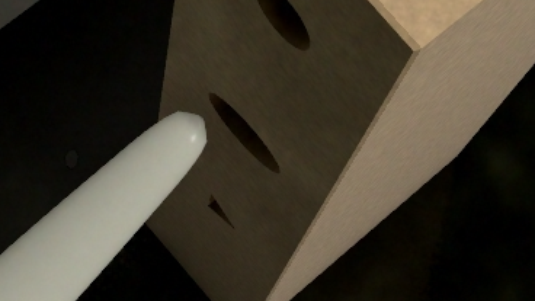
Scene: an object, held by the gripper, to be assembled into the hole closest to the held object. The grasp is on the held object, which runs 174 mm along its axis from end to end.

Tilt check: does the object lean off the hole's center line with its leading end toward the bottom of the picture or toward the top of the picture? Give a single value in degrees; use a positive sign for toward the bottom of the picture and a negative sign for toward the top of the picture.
-7
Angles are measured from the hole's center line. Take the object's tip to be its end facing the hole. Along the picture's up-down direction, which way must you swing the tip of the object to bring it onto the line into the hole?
Downward
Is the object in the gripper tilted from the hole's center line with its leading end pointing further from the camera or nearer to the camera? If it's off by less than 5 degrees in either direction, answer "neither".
Nearer
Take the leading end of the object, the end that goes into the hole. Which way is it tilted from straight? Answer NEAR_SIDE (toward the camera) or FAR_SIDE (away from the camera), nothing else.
NEAR_SIDE
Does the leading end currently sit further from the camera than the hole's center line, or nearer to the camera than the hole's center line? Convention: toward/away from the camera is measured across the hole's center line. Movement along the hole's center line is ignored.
Further
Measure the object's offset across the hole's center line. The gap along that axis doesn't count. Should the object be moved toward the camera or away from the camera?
toward the camera
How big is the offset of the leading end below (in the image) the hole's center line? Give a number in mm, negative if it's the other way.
-4.9
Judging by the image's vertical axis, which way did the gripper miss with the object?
Up
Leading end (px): [201, 117]
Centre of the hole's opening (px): [243, 132]
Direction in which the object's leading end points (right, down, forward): [0.71, -0.70, 0.01]
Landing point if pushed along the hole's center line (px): [218, 104]
